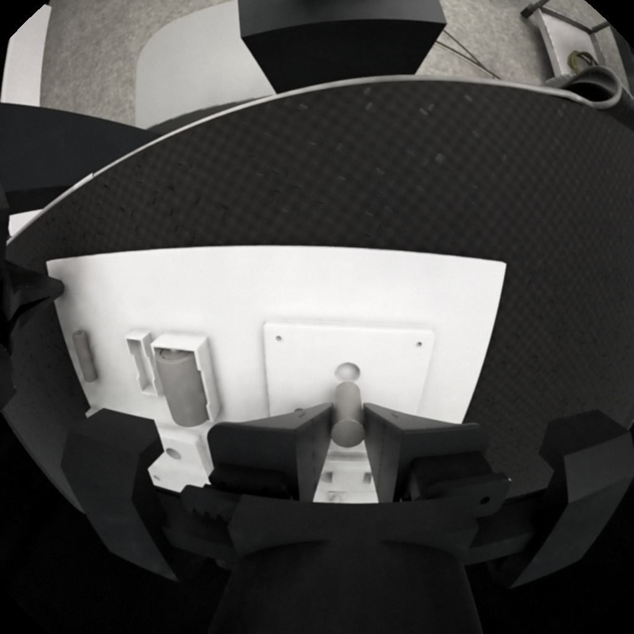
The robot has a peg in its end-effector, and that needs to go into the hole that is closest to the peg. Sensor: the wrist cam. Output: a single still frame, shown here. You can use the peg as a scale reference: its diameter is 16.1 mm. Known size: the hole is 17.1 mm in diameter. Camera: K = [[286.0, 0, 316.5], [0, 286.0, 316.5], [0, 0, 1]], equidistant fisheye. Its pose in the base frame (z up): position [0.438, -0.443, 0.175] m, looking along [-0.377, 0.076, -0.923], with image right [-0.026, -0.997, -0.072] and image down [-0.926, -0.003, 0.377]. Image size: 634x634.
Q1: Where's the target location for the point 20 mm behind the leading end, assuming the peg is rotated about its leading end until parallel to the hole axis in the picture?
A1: (348, 414)
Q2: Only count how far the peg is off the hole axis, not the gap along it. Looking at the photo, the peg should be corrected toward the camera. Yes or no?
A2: Yes
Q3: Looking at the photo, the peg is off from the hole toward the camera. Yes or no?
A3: No
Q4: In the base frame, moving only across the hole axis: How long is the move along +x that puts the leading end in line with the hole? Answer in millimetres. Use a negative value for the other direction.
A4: 3.3
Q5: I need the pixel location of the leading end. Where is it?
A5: (347, 392)
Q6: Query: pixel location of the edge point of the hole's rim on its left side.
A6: (334, 374)
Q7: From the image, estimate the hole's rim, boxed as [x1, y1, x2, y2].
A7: [334, 362, 360, 383]
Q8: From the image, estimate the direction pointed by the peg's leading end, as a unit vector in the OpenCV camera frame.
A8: [0.09, -0.15, 0.98]
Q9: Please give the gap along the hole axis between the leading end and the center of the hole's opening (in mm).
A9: 17.1
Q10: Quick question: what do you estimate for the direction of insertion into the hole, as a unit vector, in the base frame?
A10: [0.00, 0.00, -1.00]
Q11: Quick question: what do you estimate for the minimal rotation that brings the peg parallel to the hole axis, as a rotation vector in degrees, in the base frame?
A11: [1, -14, 0]
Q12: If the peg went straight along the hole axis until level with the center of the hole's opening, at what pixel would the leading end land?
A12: (347, 377)
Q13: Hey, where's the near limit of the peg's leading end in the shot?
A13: (347, 381)
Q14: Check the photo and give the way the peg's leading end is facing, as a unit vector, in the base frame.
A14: [-0.24, -0.02, -0.97]
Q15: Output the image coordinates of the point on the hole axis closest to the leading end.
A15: (347, 388)
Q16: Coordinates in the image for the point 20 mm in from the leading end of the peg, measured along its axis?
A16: (347, 407)
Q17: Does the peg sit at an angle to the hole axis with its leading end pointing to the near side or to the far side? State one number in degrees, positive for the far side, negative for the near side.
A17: 14
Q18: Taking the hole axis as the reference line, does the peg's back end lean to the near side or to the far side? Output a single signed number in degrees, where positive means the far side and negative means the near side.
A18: -14
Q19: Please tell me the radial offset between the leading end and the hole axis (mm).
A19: 3.3
